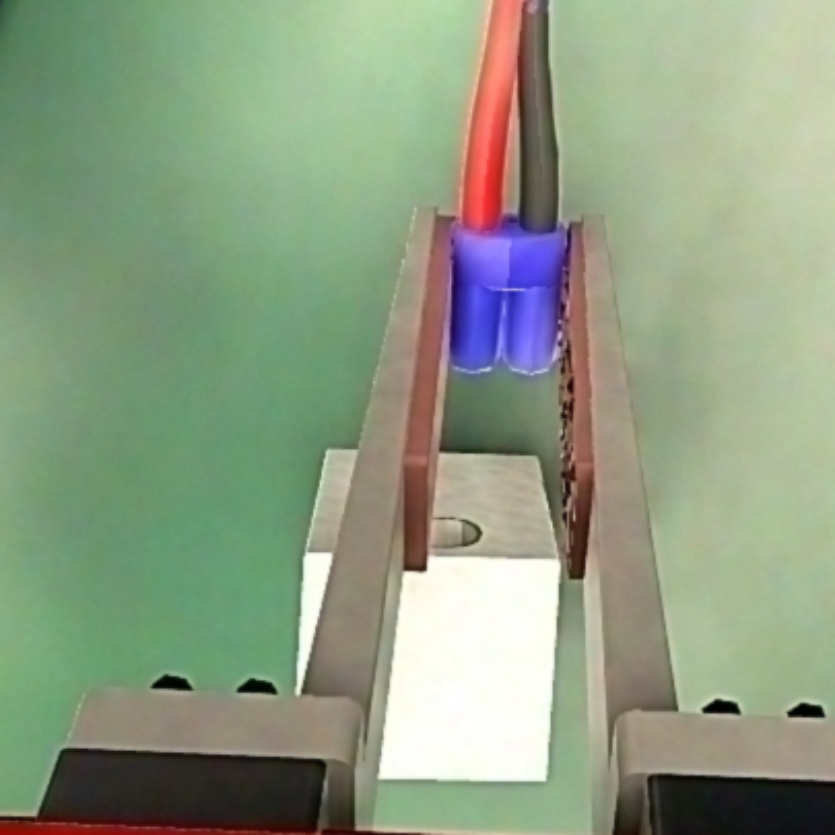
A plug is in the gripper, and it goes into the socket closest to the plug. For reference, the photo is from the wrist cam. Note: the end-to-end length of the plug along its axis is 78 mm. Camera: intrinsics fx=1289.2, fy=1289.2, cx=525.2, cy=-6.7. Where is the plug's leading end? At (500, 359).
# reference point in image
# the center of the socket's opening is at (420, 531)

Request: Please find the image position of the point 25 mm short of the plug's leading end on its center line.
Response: (509, 220)
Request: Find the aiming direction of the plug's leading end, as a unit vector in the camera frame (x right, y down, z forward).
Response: [-0.06, 0.95, 0.29]
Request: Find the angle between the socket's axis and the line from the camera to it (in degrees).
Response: 65.6
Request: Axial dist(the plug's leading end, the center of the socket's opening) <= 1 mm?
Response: no
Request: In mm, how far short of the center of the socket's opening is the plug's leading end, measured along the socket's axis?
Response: 34.5 mm
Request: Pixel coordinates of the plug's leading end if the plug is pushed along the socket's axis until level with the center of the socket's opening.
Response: (487, 569)
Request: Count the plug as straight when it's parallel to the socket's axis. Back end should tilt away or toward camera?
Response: away
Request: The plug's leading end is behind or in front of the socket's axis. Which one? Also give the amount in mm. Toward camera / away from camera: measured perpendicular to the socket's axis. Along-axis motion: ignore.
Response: 12.6 mm in front
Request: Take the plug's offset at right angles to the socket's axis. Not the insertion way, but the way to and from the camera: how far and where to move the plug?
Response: 12.6 mm farther from the camera
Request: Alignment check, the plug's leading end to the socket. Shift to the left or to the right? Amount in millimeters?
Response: 11.6 mm left
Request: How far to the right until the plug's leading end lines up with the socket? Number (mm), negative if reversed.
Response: -11.6
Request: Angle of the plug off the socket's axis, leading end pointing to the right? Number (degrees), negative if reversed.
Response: 0.3
